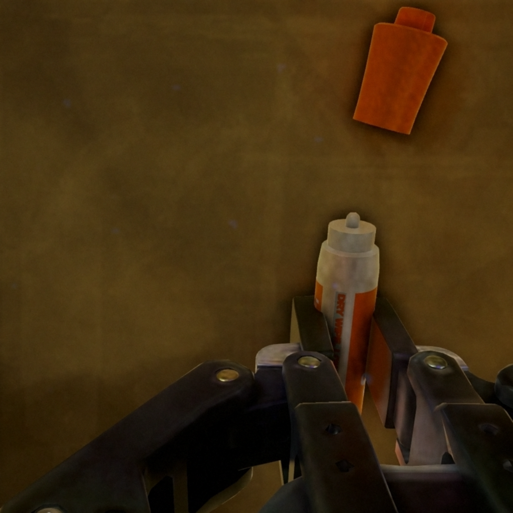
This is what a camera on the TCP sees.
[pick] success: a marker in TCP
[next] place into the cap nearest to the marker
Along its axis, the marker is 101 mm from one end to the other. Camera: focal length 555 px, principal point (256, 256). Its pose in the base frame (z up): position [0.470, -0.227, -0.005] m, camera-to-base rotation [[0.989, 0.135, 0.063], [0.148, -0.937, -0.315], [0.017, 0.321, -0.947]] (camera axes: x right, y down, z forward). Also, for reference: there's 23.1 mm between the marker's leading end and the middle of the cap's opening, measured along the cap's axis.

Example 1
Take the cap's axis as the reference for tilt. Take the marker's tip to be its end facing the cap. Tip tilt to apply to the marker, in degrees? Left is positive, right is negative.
-11°
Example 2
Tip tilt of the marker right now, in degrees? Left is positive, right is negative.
+11°
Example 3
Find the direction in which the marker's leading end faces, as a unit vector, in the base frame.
[-0.11, 0.99, 0.06]
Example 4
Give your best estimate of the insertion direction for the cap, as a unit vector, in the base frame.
[0.10, 0.99, 0.00]
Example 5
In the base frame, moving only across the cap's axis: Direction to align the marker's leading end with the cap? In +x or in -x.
+x
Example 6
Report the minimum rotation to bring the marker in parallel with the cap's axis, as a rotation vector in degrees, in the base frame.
[-3, 0, -13]
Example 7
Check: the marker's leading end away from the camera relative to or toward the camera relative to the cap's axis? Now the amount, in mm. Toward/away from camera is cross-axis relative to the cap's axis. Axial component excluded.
Can't tell exactly from this view: probably between 28.0 mm toward and 1.0 mm away. A closer look or another angle would help.
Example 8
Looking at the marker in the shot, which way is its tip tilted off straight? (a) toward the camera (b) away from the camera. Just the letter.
a
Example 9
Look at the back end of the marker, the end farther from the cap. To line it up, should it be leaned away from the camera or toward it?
Toward it
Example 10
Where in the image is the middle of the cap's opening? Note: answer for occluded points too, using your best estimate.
(381, 126)
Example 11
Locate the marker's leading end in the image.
(353, 212)
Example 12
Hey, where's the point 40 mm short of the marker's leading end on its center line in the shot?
(340, 341)
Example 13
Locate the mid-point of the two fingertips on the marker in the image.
(336, 325)
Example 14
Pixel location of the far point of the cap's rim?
(381, 125)
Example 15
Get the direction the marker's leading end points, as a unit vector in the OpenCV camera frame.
[0.03, -0.93, -0.38]
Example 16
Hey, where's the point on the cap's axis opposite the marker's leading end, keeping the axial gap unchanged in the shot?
(354, 208)
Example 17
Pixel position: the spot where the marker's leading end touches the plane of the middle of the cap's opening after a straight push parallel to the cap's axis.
(381, 127)
